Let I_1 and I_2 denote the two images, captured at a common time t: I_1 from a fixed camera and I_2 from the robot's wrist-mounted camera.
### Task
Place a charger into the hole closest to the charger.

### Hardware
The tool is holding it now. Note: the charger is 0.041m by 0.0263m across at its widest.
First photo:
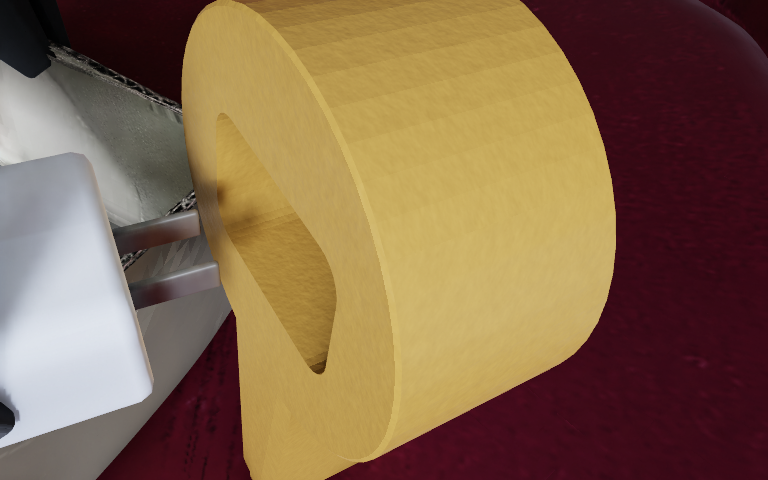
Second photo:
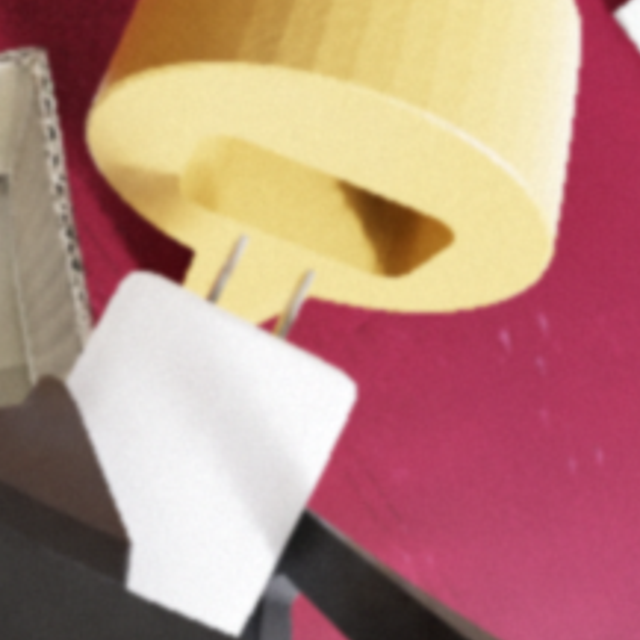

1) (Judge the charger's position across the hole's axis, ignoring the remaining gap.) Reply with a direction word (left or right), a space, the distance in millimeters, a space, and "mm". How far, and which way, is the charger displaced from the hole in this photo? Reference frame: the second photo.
left 3.7 mm

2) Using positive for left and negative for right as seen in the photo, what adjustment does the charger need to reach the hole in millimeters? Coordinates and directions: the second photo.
-3.7 mm

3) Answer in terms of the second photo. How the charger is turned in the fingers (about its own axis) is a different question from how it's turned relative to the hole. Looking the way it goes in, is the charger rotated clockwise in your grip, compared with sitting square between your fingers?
No

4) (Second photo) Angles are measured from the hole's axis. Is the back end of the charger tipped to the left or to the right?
left

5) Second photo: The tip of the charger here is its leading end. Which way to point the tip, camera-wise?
Away from the camera.
